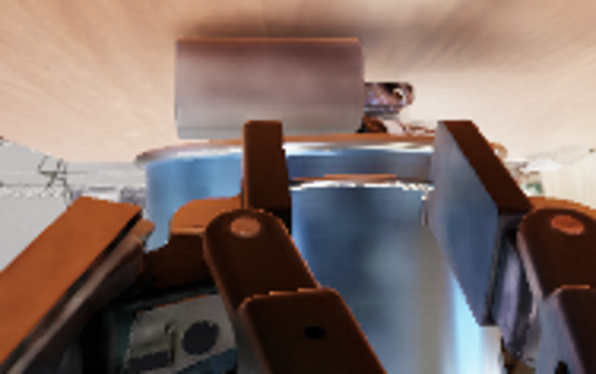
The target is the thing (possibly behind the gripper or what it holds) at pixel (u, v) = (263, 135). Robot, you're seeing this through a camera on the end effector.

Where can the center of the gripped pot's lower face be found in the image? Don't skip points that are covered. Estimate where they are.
(315, 155)

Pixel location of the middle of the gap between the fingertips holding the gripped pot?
(352, 163)

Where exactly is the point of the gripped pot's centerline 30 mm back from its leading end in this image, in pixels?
(318, 268)

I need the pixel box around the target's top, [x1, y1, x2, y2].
[173, 128, 363, 141]

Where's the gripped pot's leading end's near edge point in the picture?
(322, 133)

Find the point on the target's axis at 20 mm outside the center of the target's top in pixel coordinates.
(264, 210)

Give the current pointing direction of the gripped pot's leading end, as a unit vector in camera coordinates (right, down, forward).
[-0.01, -0.99, 0.12]

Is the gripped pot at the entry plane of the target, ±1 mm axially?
No

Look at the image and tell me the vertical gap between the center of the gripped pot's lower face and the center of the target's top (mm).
5.2 mm

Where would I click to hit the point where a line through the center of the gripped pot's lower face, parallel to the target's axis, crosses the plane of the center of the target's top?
(315, 135)

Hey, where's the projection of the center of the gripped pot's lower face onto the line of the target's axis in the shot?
(263, 154)

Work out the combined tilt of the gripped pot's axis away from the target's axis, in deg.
1°
